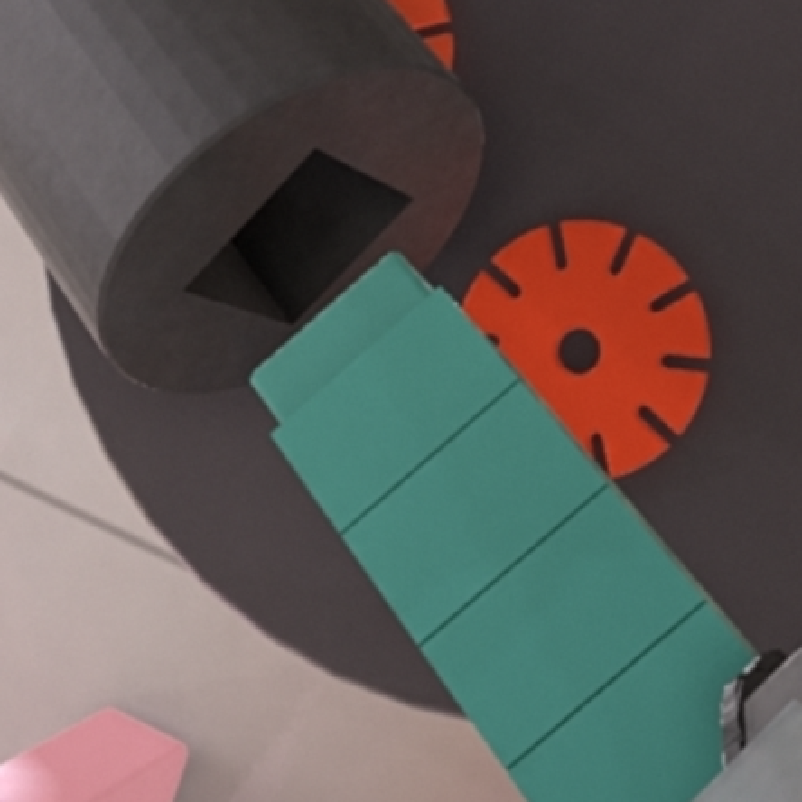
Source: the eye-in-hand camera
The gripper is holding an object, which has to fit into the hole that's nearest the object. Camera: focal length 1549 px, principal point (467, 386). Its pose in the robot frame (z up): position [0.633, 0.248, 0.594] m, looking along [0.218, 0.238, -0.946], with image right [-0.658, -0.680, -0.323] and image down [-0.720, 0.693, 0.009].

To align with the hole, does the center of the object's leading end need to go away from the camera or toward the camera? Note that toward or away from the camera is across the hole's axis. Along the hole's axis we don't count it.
Away
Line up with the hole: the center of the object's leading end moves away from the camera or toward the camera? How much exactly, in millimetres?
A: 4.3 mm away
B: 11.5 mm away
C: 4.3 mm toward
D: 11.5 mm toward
B
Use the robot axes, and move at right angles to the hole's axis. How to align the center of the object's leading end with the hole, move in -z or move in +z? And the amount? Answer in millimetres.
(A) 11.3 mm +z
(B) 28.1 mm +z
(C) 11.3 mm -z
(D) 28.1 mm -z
C
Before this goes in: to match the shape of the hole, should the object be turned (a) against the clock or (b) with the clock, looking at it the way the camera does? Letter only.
a
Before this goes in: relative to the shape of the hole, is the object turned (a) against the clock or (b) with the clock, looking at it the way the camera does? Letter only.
b
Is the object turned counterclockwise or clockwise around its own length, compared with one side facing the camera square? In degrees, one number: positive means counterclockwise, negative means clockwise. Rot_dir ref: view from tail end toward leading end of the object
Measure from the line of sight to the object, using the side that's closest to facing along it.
6.2
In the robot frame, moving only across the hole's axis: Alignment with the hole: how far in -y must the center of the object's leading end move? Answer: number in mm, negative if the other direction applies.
-1.7
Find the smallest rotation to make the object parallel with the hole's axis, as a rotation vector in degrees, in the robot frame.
[-1, -7, -3]
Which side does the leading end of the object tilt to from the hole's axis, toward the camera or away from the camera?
Away
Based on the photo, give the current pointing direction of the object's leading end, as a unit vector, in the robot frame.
[0.95, 0.03, -0.32]
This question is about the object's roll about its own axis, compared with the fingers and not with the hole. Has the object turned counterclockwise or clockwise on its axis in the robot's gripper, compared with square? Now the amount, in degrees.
Clockwise, 6.5°
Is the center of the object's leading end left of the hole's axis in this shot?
Yes
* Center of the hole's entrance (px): (303, 242)
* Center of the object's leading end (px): (361, 349)
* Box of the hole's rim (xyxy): [182, 147, 414, 325]
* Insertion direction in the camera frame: [-0.56, -0.72, 0.40]
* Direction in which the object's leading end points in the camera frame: [-0.54, -0.66, 0.52]
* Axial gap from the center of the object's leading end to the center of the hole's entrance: 21.0 mm
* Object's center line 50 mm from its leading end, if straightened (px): (672, 761)
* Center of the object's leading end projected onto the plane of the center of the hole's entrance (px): (254, 206)
